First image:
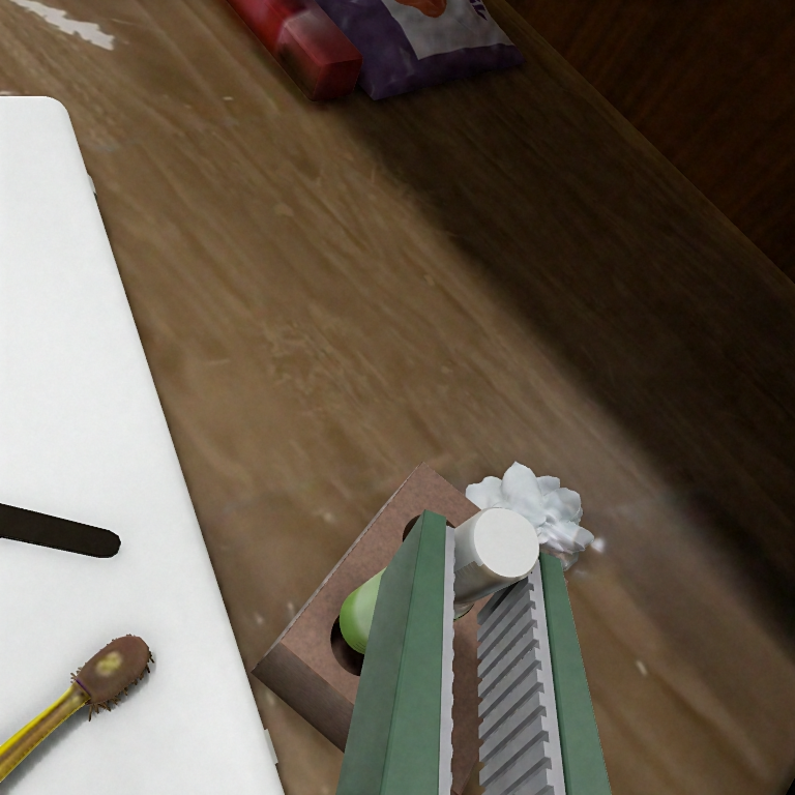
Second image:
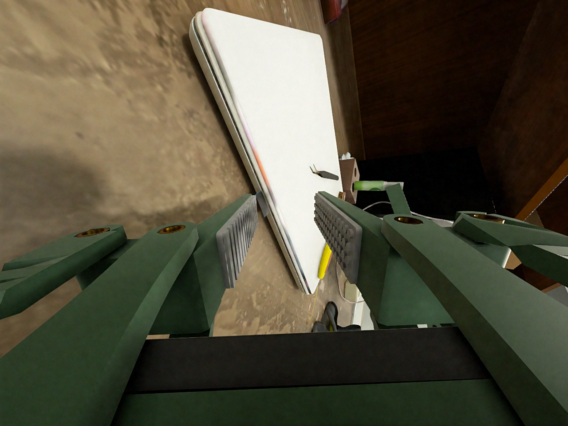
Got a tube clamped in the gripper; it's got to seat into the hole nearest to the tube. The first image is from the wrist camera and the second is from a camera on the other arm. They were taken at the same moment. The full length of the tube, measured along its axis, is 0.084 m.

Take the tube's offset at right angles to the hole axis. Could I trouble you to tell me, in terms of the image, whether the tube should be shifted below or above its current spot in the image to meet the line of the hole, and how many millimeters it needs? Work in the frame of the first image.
Below, 4.3 mm
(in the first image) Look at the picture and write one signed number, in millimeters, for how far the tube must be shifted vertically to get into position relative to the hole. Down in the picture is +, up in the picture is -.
+4.3 mm
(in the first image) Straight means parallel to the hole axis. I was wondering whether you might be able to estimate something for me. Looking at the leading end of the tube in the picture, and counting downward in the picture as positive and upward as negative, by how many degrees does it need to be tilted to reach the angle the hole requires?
+4°
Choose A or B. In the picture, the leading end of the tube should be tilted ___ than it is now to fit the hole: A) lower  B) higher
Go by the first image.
A
